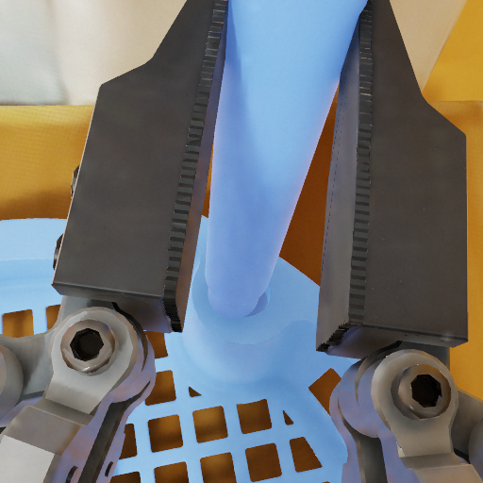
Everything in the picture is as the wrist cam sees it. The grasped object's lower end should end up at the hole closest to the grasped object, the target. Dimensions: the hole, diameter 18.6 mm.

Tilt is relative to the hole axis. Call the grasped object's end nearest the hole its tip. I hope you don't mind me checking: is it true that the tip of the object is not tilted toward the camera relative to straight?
No
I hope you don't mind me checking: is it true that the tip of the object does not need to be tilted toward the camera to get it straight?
Yes
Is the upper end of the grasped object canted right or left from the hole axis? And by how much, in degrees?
Right, 0.8°
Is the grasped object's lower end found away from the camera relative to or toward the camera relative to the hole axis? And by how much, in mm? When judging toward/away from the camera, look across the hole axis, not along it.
Toward, 3.5 mm
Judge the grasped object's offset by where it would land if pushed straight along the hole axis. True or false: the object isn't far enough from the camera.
True
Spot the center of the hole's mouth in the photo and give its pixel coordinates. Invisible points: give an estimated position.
(245, 291)
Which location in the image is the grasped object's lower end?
(233, 295)
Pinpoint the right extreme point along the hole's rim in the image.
(270, 296)
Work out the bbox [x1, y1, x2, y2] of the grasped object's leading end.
[208, 272, 258, 319]
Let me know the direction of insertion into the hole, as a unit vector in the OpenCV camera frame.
[-0.06, 0.38, 0.92]
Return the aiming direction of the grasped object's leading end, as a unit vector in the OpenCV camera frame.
[-0.08, 0.43, 0.90]
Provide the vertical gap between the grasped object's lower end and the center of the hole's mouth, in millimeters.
3.6 mm
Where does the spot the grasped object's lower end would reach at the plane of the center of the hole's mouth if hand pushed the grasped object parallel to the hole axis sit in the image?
(232, 298)
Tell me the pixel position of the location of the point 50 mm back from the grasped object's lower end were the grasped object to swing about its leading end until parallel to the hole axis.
(241, 242)
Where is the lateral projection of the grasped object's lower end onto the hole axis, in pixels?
(246, 288)
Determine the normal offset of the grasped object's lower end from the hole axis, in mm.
5.4 mm
